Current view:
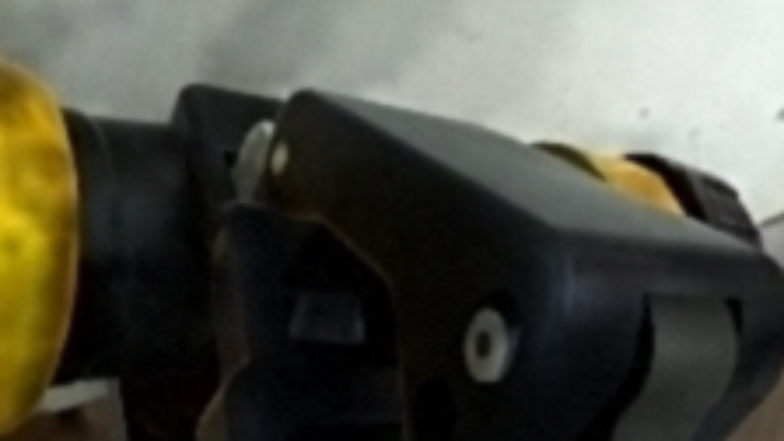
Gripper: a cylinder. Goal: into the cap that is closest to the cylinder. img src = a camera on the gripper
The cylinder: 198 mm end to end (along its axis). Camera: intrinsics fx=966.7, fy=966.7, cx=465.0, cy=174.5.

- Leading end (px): (612, 253)
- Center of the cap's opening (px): (627, 255)
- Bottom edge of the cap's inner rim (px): (616, 351)
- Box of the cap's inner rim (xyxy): [561, 162, 704, 351]
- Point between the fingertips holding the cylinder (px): (195, 207)
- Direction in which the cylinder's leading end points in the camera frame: [0.75, 0.06, 0.65]
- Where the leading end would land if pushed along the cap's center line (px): (635, 256)
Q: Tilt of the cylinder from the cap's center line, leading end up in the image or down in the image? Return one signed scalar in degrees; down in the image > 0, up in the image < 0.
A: -4
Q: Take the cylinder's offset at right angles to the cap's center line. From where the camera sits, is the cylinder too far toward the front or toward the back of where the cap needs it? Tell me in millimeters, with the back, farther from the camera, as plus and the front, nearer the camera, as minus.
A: -2.4 mm
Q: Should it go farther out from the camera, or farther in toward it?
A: Farther out from the camera, 2.4 mm.
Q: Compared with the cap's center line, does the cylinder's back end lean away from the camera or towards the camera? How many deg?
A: Towards, 3°
